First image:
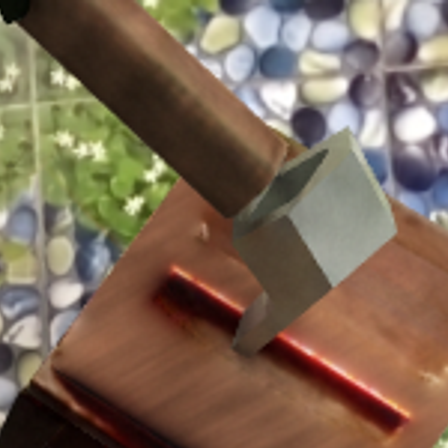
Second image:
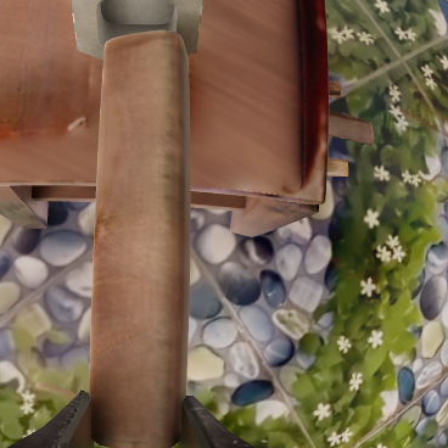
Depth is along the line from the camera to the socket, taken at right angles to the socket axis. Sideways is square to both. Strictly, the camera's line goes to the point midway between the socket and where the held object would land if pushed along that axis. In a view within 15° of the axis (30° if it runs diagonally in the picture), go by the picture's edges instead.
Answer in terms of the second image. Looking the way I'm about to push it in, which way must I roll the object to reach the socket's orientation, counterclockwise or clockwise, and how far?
Clockwise, 15°.
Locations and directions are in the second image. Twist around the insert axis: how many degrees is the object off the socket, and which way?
15°, counterclockwise
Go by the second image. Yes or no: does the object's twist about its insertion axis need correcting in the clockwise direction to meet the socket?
Yes
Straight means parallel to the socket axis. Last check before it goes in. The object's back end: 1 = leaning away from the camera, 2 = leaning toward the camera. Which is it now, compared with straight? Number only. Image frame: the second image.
1
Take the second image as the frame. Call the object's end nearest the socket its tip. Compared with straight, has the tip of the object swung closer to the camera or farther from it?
closer
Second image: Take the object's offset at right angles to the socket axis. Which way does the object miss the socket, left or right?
right
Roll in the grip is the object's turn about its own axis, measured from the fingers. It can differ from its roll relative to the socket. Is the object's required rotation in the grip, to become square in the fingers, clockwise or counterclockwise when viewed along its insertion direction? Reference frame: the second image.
Clockwise
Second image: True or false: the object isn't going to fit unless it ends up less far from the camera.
True
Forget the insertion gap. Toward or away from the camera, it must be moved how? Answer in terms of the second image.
Toward the camera
